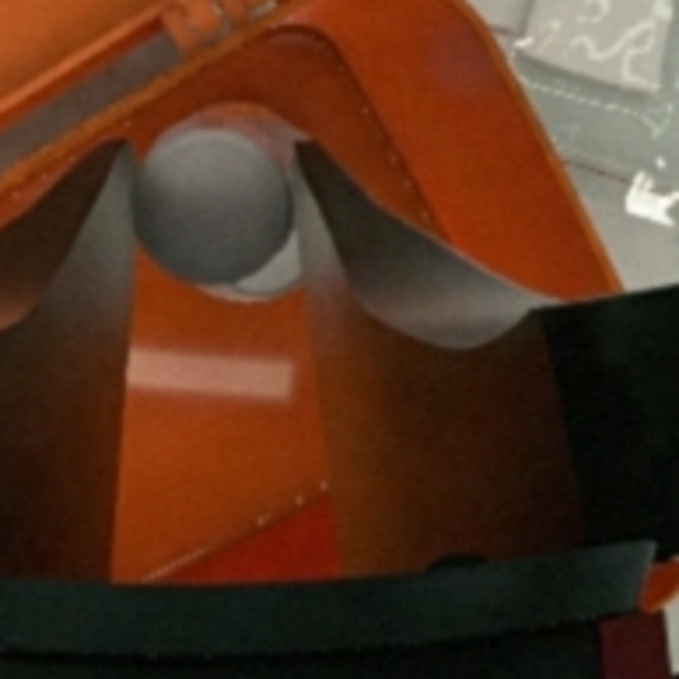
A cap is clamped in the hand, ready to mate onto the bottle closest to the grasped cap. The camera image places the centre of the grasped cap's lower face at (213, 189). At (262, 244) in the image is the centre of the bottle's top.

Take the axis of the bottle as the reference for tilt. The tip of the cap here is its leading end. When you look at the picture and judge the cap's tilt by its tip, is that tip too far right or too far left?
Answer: The tip is too far right.
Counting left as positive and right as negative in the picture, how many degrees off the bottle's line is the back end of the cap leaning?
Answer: 4°
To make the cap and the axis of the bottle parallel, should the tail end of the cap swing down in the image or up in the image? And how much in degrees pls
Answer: Up, 1°
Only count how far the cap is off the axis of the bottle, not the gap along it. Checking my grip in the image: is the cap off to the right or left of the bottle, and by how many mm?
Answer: Left, 10 mm
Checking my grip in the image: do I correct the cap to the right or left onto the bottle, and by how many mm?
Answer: Right, 10 mm
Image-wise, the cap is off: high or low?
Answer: High
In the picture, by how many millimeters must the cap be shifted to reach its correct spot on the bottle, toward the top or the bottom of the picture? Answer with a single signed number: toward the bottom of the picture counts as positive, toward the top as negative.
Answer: +12 mm
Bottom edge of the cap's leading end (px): (213, 261)
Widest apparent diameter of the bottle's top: 115 px
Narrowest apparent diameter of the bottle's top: 110 px
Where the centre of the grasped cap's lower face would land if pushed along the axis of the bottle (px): (212, 183)
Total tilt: 4°
